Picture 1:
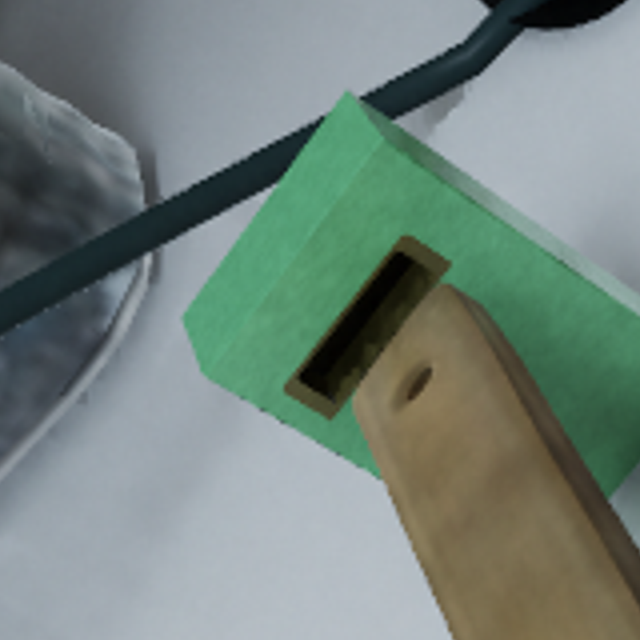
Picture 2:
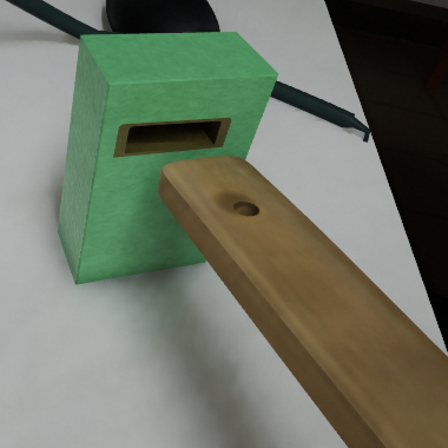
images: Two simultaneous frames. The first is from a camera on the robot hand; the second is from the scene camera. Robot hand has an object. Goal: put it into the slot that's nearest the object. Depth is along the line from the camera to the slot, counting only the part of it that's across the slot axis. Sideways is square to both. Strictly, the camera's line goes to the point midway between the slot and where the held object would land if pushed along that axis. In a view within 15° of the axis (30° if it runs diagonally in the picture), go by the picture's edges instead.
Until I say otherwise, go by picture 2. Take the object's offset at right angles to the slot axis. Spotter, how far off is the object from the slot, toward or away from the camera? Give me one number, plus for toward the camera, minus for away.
-4.8 mm

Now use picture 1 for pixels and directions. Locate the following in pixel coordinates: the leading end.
(409, 346)

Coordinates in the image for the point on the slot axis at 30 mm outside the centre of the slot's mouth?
(413, 411)

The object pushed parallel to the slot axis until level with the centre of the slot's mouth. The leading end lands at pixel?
(395, 323)

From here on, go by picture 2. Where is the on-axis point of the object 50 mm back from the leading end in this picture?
(322, 309)

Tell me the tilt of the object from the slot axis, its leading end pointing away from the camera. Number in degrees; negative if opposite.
5

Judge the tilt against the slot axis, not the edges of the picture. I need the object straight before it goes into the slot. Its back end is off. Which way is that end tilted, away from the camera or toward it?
Toward the camera.

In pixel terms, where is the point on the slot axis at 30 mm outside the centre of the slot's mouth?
(226, 216)

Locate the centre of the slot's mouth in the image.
(174, 136)

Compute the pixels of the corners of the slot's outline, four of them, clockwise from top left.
(129, 126), (222, 119), (214, 145), (124, 153)

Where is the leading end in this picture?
(195, 167)

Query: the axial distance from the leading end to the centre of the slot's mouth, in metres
0.0090 m

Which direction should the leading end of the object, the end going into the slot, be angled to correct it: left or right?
right

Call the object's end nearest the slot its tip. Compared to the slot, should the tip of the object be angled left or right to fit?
Right.

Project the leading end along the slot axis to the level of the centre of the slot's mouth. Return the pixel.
(181, 146)

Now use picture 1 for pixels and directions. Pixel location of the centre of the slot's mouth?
(365, 327)

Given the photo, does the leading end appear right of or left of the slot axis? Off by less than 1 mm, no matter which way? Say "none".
right

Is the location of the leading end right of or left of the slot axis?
right

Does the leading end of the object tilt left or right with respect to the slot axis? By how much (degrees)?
right, 1°
